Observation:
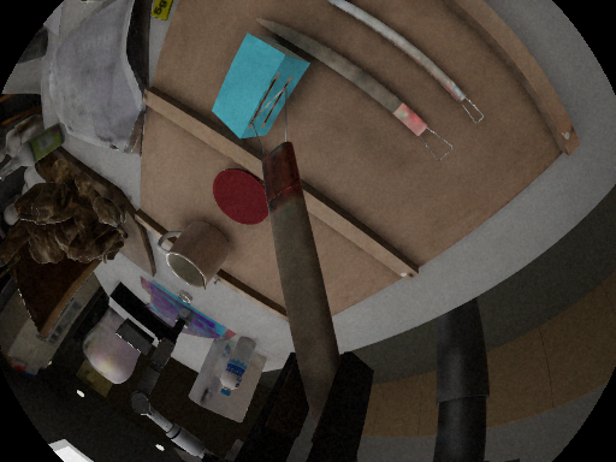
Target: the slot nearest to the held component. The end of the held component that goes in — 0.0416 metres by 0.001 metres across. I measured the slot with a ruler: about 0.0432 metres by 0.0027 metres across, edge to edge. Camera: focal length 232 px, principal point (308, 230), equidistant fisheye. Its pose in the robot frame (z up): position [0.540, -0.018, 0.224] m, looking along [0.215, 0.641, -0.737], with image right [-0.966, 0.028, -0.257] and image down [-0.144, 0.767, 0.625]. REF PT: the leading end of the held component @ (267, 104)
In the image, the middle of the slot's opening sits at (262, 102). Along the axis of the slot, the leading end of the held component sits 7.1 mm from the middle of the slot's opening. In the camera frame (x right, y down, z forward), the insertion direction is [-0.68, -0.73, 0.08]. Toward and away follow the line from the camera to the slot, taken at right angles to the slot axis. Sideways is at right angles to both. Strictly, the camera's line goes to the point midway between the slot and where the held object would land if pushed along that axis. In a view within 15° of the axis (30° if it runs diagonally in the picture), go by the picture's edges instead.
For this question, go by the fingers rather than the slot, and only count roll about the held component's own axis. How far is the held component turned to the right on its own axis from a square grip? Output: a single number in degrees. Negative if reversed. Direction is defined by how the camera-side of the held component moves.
-3
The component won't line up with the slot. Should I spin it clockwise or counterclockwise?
Spin it 5° counterclockwise.
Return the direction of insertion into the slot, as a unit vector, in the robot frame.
[0.78, -0.52, -0.34]
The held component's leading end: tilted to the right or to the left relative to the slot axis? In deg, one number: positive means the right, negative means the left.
25
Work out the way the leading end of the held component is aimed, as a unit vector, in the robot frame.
[0.39, -0.55, -0.74]
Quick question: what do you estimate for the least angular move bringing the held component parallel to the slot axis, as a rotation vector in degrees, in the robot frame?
[-12, -27, 14]
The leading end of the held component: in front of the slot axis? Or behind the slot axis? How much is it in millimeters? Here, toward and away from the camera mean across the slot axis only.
3.0 mm in front
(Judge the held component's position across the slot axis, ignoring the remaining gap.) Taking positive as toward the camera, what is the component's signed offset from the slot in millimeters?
+3.0 mm
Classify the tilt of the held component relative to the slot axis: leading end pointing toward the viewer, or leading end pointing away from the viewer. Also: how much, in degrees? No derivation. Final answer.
22 degrees away
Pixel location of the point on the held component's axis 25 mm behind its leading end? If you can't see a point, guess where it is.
(271, 127)
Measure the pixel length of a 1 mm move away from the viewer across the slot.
0.7
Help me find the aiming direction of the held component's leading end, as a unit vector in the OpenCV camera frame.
[-0.21, -0.94, 0.27]
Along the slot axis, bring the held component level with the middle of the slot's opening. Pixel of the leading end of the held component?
(262, 99)
